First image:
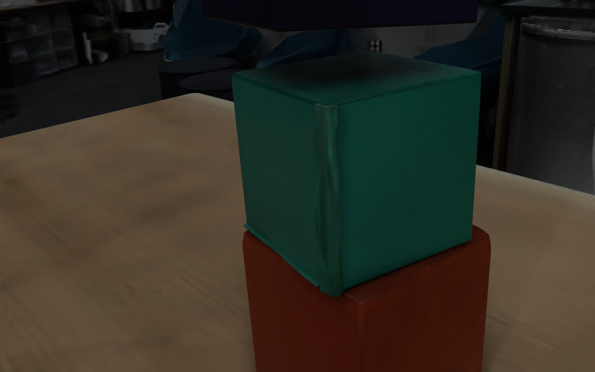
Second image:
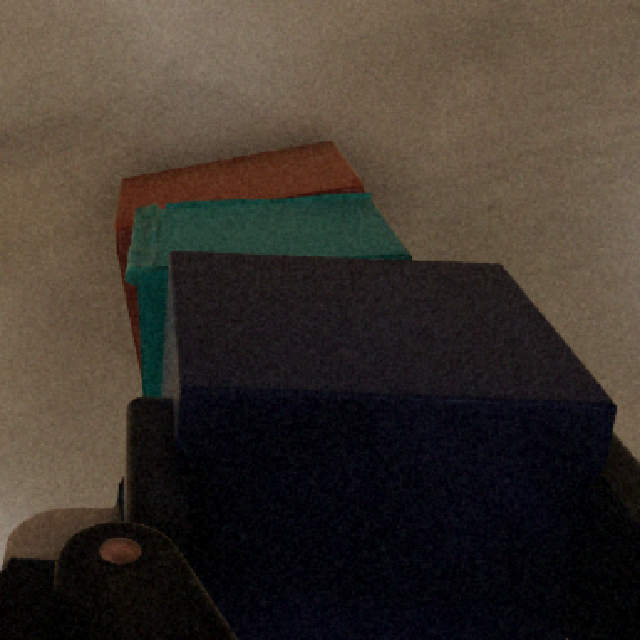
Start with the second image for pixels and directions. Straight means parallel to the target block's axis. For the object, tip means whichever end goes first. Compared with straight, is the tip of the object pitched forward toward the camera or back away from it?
The tip is pitched forward toward the camera.

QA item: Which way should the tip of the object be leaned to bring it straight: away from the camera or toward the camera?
The tip should be leaned 4.3° away from the camera.

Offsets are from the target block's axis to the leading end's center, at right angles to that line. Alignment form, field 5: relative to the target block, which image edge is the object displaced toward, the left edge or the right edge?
Right edge

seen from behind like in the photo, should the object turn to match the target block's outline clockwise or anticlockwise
anticlockwise

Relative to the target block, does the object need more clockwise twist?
No.
